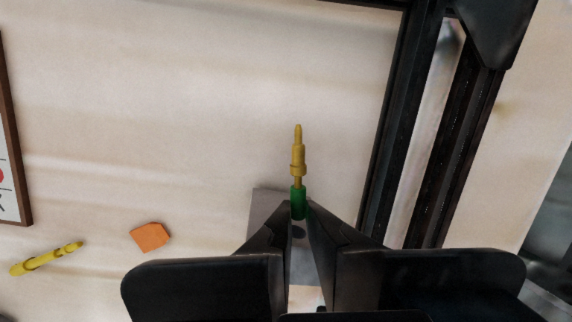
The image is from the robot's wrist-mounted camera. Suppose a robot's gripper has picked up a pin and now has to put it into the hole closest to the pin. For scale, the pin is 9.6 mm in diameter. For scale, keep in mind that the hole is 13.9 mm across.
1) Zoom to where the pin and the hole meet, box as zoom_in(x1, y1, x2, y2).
zoom_in(240, 160, 350, 270)
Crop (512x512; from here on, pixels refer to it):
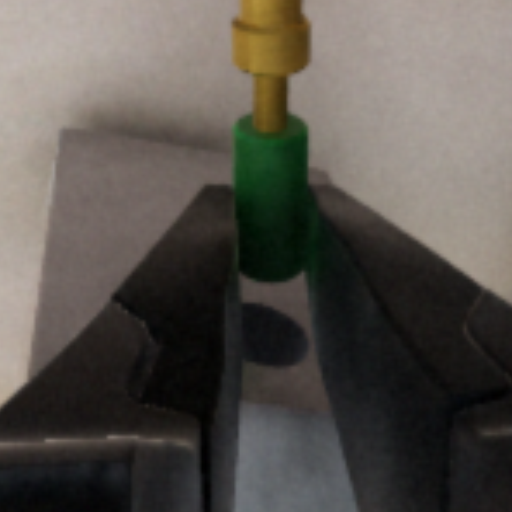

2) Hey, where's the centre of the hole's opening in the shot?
(260, 332)

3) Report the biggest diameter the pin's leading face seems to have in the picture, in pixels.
72 px

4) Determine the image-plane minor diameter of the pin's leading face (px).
42 px

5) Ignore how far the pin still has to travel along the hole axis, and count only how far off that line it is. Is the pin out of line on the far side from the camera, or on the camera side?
On the camera side, 2.5 mm.

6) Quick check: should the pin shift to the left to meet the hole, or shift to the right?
It should shift to the right.

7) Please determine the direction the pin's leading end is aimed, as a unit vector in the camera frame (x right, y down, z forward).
[0.02, 0.96, 0.28]

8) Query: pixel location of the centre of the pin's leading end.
(270, 263)

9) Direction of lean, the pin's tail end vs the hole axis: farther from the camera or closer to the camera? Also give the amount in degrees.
Closer, 6°

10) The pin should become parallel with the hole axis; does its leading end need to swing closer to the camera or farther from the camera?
Closer

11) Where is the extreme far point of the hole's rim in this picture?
(267, 306)

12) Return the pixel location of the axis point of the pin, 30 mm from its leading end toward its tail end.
(270, 48)

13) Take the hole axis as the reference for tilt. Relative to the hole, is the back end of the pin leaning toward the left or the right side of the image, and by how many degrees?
Toward the left side, 13 degrees

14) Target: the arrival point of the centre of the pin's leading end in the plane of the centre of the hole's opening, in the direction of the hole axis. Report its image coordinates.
(249, 340)

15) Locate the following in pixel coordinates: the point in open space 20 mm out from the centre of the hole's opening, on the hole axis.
(296, 202)

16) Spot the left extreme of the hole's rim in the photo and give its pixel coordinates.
(212, 316)

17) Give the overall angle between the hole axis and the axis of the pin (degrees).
14°
